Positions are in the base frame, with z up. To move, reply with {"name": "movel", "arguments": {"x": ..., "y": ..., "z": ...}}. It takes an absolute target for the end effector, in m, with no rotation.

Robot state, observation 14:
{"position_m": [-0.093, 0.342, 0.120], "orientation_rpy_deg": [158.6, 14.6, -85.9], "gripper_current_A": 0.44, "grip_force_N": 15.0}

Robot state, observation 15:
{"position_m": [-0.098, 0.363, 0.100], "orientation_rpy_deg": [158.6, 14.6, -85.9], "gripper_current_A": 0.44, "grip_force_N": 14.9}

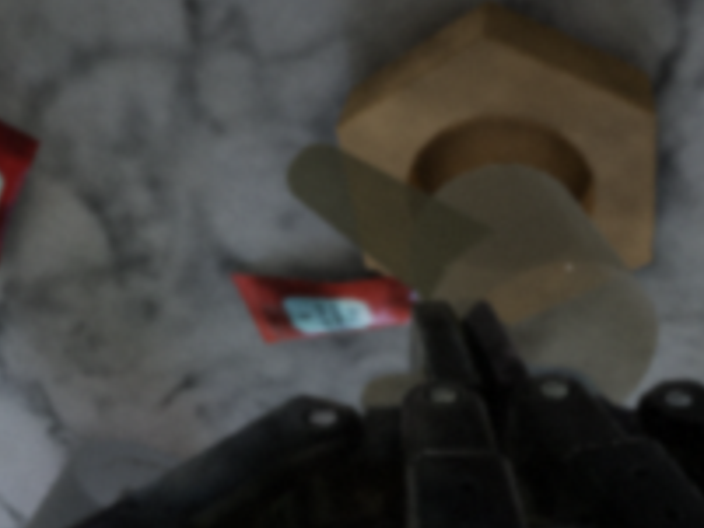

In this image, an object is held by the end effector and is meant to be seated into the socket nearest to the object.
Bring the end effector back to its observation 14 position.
{"name": "movel", "arguments": {"x": -0.093, "y": 0.342, "z": 0.120}}
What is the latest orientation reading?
[158.6, 14.6, -85.9]
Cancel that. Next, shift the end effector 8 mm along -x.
{"name": "movel", "arguments": {"x": -0.106, "y": 0.363, "z": 0.100}}
